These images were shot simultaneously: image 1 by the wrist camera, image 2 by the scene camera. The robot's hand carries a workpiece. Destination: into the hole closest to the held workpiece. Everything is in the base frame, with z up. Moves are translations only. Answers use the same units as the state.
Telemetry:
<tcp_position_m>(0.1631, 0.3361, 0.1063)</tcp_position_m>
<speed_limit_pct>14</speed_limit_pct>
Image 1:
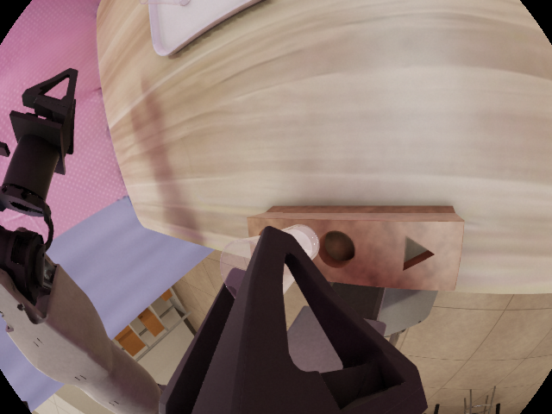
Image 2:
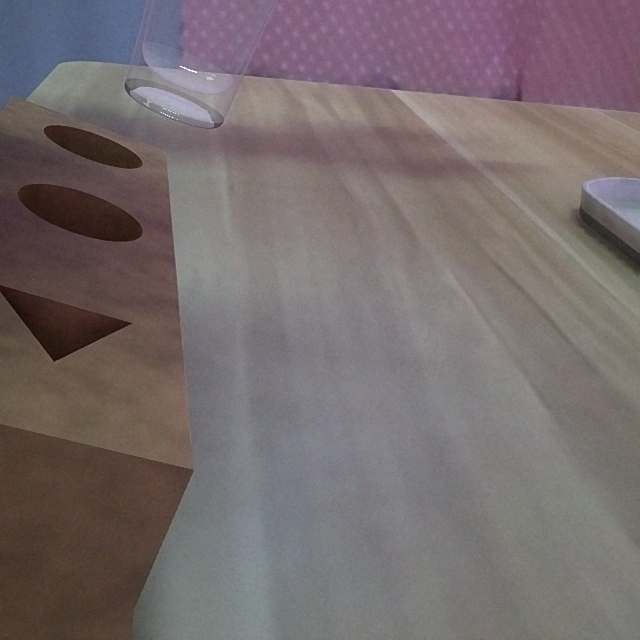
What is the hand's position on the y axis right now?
0.3361
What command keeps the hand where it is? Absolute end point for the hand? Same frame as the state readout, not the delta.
(0.1631, 0.3361, 0.1063)
